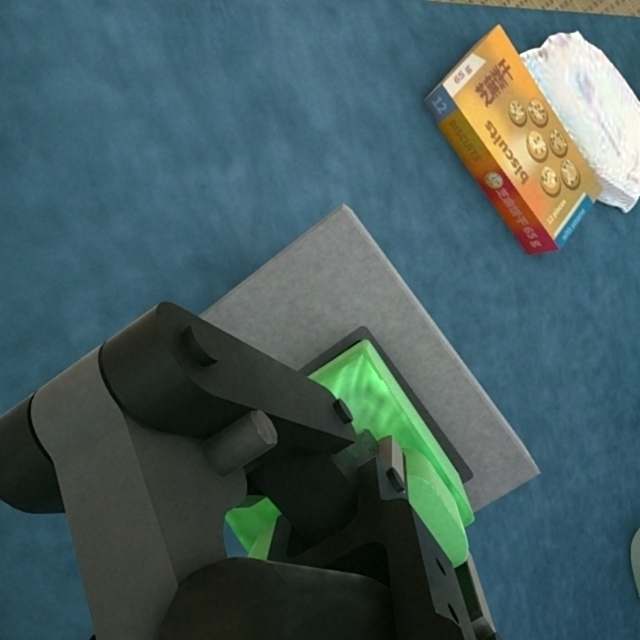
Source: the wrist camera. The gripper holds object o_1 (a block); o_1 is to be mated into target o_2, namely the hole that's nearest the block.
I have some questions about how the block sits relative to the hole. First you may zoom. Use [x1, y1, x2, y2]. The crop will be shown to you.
[110, 160, 500, 550]
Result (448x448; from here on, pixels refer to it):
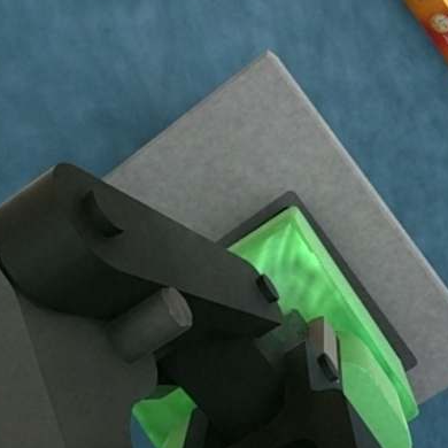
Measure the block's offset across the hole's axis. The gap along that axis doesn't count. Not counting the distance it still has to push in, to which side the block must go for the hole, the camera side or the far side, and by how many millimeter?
To the far side, 4.2 mm.
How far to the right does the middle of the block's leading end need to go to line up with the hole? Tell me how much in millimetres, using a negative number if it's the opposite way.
-0.2
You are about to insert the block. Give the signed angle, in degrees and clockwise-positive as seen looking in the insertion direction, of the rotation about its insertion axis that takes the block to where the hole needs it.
-2.0°
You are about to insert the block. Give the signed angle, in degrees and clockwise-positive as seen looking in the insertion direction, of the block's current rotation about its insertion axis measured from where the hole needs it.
+2.0°
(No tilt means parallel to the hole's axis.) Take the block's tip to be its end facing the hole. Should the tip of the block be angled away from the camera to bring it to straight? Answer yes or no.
no
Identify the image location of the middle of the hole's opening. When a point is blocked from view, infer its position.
(262, 336)
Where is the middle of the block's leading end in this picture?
(263, 336)
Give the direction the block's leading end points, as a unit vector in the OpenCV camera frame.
[0.13, -0.06, 0.99]
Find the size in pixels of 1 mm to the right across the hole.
3.0
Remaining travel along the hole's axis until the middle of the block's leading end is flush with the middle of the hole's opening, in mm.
9.5 mm
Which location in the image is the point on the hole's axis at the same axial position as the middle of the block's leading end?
(258, 347)
